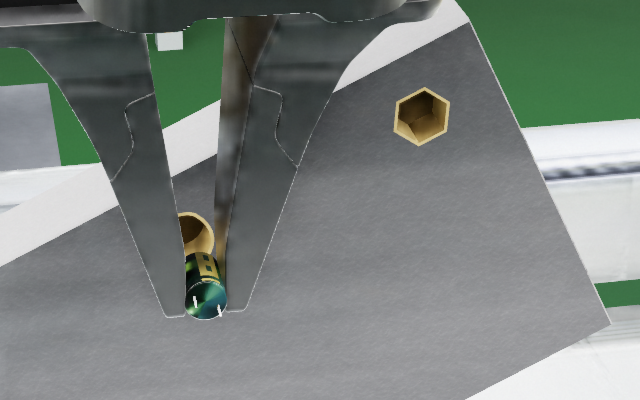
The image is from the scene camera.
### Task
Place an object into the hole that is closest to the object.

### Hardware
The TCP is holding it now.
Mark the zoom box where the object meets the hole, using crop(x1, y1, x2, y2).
crop(50, 120, 270, 340)
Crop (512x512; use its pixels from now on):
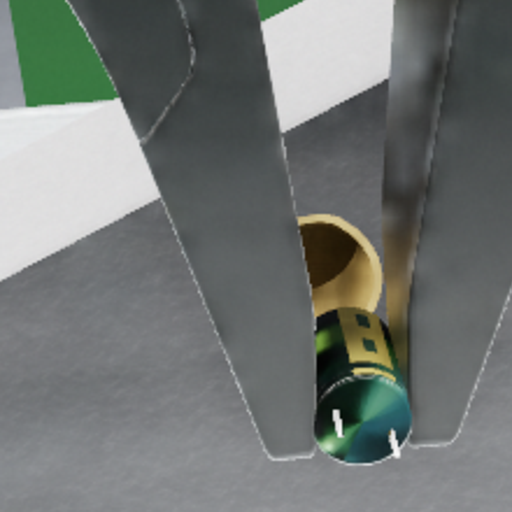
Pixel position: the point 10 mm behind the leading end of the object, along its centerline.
x=358, y=403
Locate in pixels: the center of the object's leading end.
x=344, y=349
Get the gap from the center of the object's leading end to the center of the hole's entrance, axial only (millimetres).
22.7
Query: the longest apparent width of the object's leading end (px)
100
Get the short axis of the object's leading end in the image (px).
89
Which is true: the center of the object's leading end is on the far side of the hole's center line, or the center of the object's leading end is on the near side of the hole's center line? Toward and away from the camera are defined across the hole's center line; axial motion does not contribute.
Near side
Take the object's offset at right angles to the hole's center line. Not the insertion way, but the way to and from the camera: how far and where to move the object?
4.3 mm farther from the camera
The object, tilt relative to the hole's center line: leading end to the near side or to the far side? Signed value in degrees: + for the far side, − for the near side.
0
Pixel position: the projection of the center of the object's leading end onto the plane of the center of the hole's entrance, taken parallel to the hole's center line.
x=313, y=236
